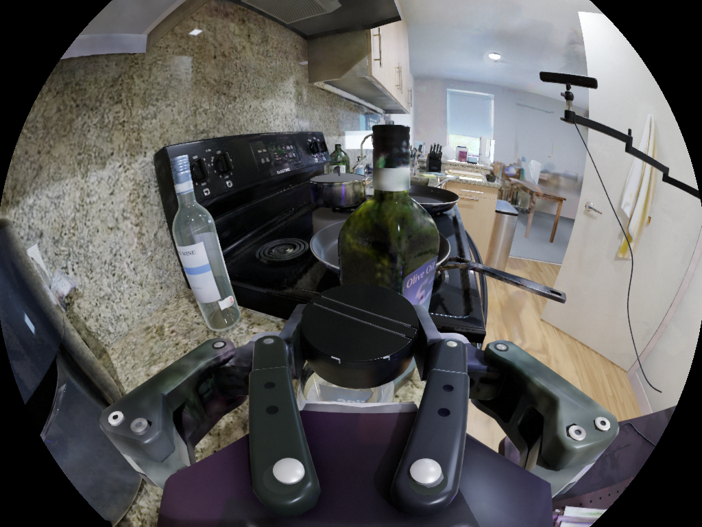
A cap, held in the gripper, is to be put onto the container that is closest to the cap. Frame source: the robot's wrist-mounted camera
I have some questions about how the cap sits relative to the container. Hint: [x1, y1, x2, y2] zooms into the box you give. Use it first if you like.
[280, 270, 480, 470]
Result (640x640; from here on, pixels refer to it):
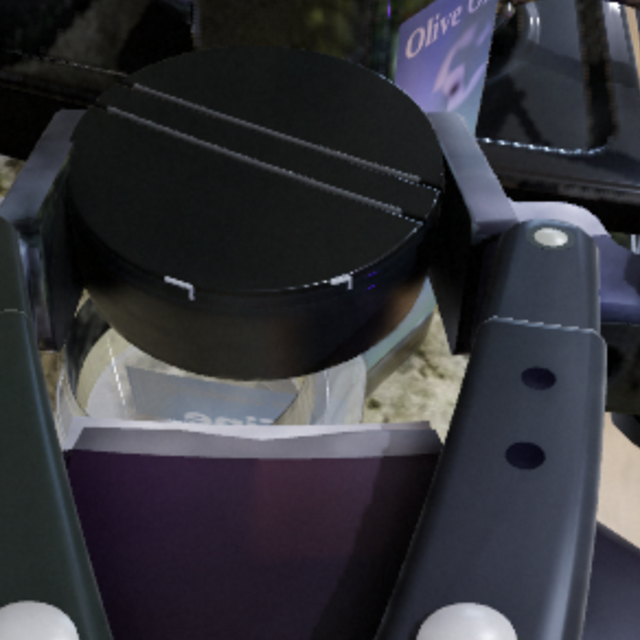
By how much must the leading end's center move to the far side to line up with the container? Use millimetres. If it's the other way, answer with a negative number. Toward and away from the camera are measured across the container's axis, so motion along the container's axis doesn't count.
4.6
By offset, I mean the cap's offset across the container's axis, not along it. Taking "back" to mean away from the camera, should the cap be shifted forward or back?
back
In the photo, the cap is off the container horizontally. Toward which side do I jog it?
The left side
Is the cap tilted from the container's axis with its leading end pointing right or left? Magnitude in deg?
left, 0.7 degrees
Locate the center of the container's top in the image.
(186, 345)
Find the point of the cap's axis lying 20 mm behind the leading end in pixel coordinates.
(254, 143)
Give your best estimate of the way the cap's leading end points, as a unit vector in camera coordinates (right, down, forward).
[0.02, 0.89, 0.46]
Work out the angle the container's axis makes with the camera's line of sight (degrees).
34.8 degrees
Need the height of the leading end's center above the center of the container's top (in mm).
35.7 mm
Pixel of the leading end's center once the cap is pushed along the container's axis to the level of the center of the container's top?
(255, 360)
